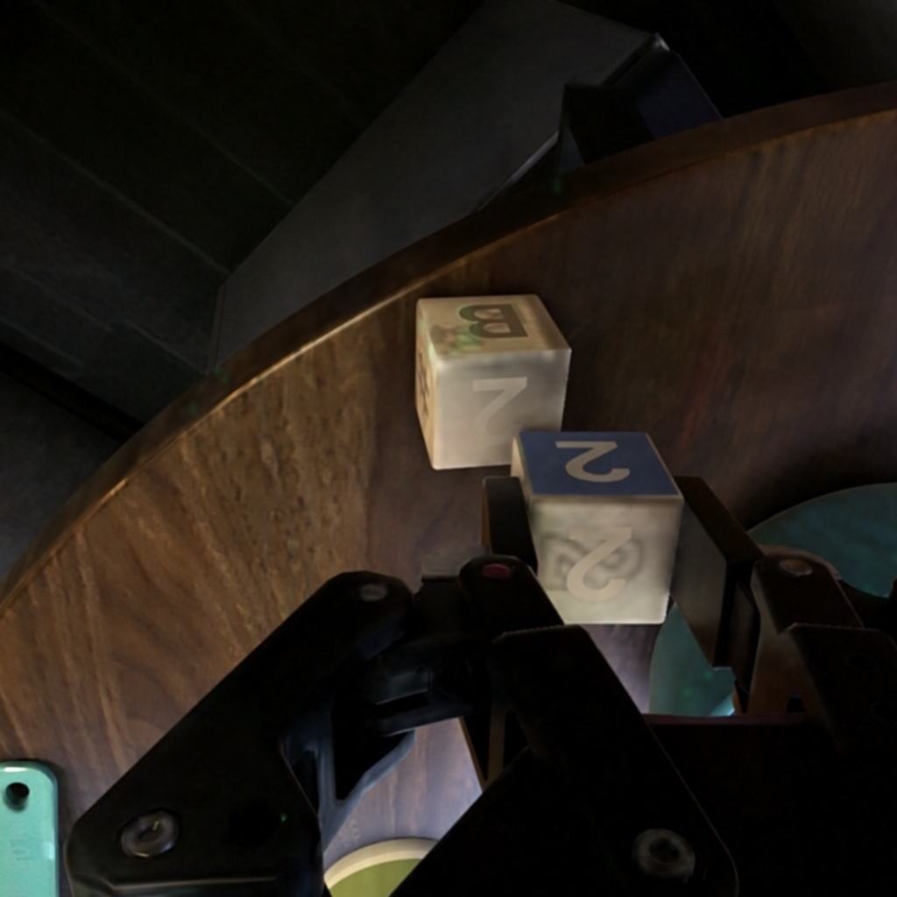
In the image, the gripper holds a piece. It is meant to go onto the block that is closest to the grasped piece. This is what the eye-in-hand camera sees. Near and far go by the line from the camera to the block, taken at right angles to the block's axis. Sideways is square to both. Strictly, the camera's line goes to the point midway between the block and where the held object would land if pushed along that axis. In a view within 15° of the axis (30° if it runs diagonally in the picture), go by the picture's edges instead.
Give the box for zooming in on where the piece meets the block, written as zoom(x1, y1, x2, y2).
zoom(380, 260, 800, 680)
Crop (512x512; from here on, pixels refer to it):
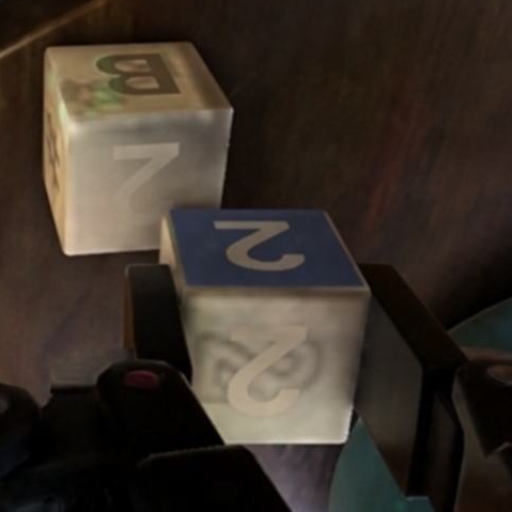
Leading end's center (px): [237, 280]
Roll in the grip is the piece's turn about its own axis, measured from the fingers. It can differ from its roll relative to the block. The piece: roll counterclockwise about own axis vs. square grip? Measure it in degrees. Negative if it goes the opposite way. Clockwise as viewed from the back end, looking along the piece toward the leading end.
-0.5
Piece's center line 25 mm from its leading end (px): [262, 355]
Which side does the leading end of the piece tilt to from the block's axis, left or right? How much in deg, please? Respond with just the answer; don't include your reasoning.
Right, 4.1°
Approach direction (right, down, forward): [-0.17, -0.56, 0.81]
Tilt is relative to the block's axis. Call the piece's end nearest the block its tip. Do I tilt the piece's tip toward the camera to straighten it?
Yes.
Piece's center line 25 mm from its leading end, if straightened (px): [281, 371]
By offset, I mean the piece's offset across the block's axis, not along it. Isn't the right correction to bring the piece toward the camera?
Yes
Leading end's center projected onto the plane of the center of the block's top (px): [224, 253]
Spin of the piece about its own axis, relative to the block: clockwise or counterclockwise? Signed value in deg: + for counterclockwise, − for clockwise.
0.2
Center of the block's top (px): [146, 185]
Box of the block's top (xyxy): [63, 107, 235, 258]
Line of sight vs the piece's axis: 30.9°
